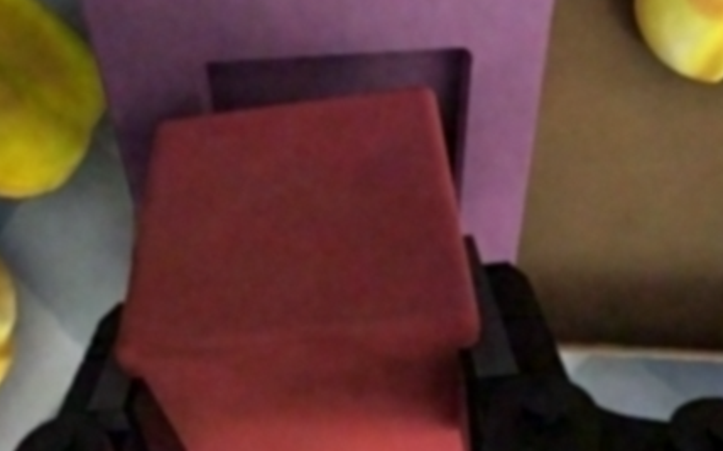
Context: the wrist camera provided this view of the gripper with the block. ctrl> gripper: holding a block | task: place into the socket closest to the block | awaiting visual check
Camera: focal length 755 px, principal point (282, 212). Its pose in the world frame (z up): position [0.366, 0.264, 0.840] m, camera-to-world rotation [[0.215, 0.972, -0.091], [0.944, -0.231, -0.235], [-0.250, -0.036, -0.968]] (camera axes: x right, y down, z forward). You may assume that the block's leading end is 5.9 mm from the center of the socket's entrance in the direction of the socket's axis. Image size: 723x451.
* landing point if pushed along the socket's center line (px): (311, 179)

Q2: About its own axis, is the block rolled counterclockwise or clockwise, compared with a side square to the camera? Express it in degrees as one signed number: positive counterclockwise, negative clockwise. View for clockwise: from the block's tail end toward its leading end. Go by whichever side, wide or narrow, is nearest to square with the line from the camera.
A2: 7

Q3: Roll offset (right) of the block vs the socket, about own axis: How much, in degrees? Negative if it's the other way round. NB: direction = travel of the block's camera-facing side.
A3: -5

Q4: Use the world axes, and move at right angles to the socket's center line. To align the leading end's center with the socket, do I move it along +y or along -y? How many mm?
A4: +y, 5.8 mm

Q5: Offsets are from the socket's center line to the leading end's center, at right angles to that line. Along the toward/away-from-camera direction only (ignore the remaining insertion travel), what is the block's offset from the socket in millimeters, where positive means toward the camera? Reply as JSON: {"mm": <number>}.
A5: {"mm": -2.3}
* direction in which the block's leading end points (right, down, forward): [0.01, -0.73, 0.68]
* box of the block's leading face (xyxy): [154, 79, 439, 284]

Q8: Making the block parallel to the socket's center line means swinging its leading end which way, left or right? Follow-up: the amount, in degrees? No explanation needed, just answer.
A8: right, 2°

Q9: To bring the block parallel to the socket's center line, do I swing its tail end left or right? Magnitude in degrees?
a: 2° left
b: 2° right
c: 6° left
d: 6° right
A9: a
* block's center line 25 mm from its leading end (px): (313, 297)

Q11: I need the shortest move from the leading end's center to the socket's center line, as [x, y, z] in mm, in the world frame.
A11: [-0.5, 5.8, 0.4]

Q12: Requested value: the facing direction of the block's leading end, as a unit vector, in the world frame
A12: [-0.77, 0.01, -0.64]

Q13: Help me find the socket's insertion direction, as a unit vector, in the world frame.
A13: [-0.67, 0.00, -0.74]
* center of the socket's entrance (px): (337, 169)
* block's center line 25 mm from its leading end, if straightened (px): (309, 283)

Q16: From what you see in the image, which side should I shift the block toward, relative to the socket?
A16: The right

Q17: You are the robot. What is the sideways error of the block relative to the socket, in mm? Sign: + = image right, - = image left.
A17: -5.3 mm
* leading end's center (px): (310, 196)

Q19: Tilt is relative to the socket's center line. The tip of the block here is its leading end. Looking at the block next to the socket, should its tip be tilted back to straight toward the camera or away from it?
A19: Its tip should be tilted back away from the camera.

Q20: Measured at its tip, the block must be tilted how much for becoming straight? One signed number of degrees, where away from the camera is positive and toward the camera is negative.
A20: +8°
